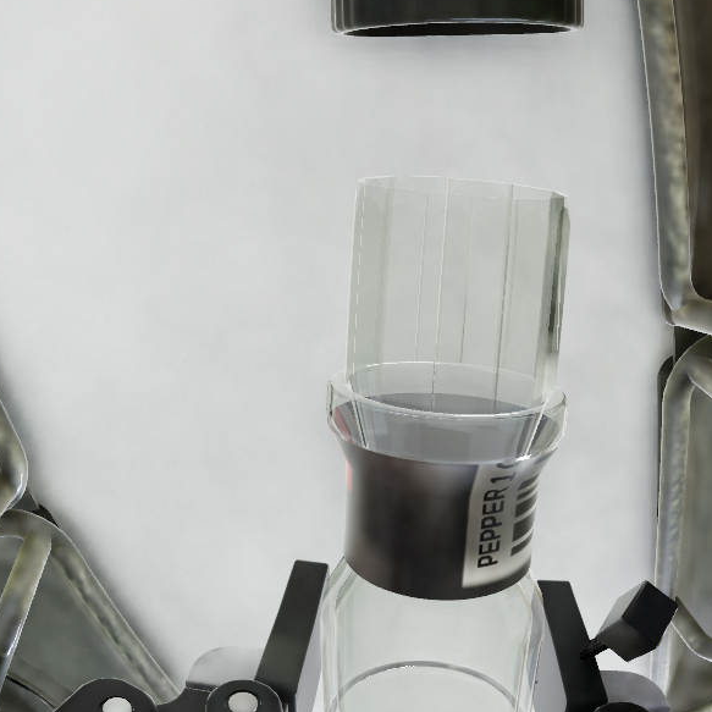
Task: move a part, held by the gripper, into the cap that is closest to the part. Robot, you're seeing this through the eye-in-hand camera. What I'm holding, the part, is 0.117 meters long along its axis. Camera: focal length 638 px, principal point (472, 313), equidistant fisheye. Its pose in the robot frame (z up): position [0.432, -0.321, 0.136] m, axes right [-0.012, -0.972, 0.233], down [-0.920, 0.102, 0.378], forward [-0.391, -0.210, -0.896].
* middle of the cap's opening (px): (457, 29)
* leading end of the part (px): (463, 187)
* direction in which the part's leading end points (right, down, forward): [0.08, -0.99, -0.12]
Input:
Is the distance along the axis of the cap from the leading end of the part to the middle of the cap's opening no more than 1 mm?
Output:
no
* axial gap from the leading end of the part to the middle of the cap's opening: 27.5 mm
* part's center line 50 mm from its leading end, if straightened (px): (468, 433)
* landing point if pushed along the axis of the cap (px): (460, 28)
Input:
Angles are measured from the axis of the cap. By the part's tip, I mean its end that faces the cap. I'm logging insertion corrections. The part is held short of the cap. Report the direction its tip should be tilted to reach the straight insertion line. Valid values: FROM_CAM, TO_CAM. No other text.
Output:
TO_CAM
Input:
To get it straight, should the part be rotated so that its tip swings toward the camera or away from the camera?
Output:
Toward the camera
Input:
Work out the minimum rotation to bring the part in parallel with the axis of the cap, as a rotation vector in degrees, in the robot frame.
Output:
[0, -14, 9]
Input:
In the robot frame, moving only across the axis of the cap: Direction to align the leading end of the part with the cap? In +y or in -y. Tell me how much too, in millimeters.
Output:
-y, 0.4 mm
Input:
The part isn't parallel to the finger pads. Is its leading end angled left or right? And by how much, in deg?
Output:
left, 2°
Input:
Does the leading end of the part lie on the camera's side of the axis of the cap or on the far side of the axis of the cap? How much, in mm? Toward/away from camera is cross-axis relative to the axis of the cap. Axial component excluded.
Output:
Can't tell exactly from this view: probably between 9.0 mm to the camera's side and 8.0 mm to the far side. I'd look again from closer, or from another side.
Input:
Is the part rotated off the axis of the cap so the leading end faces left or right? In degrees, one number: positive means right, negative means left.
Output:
5
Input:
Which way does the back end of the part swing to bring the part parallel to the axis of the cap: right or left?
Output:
right
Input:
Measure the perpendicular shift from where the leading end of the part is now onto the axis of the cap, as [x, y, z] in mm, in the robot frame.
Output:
[0.0, -0.4, -4.1]
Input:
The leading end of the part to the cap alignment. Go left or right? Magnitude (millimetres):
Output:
left, 0.5 mm
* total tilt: 16°
